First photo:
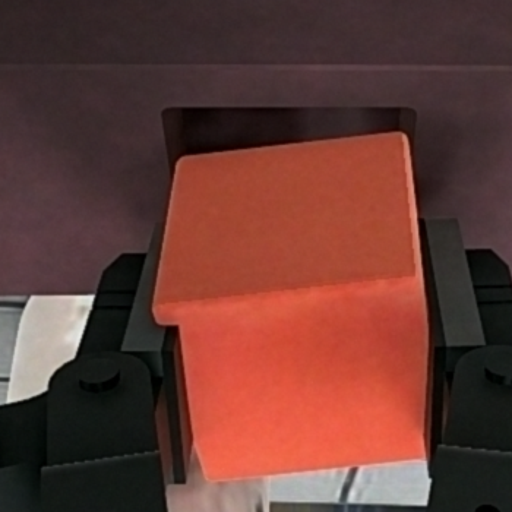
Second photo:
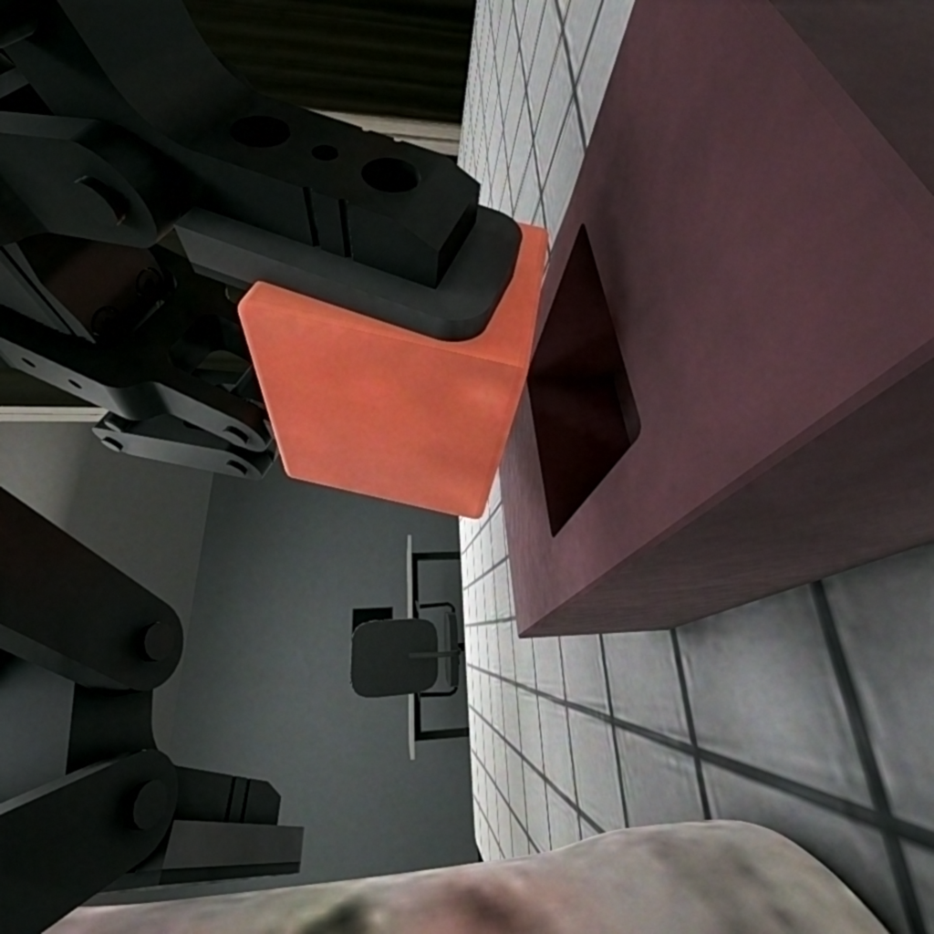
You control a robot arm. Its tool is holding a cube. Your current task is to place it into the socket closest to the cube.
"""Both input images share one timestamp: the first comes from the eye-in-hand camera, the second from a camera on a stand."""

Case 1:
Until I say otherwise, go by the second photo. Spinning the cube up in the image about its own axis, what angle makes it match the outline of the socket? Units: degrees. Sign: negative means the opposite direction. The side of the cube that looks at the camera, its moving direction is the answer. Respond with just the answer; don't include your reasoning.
-8.5
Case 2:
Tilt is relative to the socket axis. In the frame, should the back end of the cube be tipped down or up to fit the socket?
down
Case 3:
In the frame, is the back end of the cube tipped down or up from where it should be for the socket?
up
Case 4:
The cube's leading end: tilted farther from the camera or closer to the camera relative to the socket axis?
closer
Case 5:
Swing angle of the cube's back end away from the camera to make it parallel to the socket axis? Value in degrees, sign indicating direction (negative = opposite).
-10.4
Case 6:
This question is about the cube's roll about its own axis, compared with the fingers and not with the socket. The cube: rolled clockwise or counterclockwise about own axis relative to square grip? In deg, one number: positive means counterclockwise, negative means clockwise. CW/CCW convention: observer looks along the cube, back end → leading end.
7.4
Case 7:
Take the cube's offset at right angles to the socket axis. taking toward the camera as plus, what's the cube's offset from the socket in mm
+1.7 mm
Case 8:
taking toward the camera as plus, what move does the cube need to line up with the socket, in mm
-1.7 mm
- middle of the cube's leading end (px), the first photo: (308, 232)
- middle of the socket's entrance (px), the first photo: (291, 187)
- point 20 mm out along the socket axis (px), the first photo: (291, 288)
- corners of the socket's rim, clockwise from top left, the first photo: (159, 107), (417, 107), (401, 255), (182, 257)
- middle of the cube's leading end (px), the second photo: (514, 381)
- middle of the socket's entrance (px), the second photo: (566, 394)
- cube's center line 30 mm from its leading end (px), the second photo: (339, 341)
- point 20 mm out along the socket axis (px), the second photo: (451, 393)
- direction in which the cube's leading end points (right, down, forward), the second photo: [0.97, 0.22, 0.00]
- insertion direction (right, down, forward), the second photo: [0.99, -0.01, 0.14]
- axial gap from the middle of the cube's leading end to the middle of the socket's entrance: 9.6 mm
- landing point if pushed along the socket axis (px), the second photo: (570, 382)
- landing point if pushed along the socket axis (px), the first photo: (307, 185)
